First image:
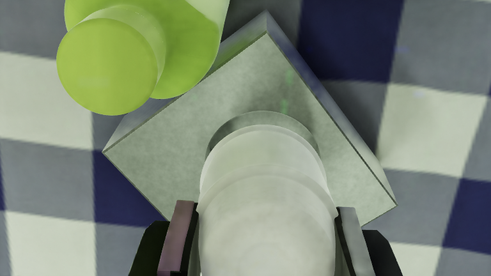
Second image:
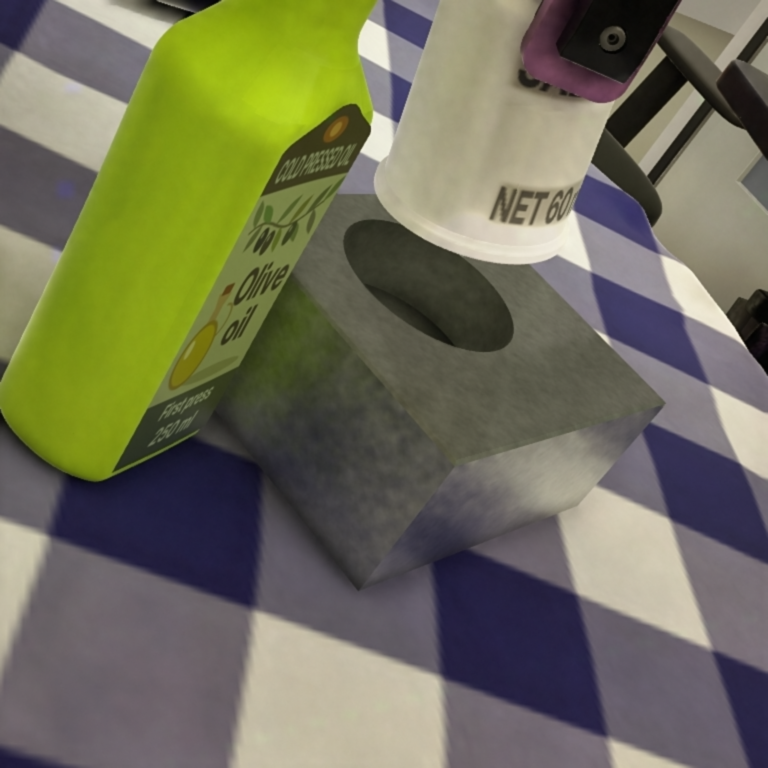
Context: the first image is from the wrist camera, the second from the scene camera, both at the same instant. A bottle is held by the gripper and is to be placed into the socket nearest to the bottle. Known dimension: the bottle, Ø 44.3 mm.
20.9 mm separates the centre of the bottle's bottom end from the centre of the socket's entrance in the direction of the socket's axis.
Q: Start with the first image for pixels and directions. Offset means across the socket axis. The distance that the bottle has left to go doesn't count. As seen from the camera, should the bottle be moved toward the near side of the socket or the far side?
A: far
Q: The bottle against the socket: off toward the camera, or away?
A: toward the camera
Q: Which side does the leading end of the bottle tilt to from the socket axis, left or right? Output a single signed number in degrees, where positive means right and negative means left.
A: -1
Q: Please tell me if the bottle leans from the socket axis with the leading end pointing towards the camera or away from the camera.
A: away
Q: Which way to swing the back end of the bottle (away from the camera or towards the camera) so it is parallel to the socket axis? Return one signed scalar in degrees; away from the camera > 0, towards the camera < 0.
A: +14
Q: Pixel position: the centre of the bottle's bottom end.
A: [263, 186]
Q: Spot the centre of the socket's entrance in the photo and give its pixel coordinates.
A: [262, 164]
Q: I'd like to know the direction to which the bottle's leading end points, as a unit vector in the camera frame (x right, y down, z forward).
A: [0.02, -0.18, 0.98]
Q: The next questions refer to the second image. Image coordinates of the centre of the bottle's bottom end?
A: [470, 208]
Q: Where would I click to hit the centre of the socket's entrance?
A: [430, 283]
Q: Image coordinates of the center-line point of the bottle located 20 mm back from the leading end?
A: [500, 126]
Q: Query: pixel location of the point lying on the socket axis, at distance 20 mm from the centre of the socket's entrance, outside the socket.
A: [476, 215]
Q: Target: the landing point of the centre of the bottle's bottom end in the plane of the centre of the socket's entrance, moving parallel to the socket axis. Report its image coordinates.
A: [422, 279]
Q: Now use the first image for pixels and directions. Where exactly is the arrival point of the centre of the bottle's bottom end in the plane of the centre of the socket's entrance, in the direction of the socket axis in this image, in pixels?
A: [263, 159]
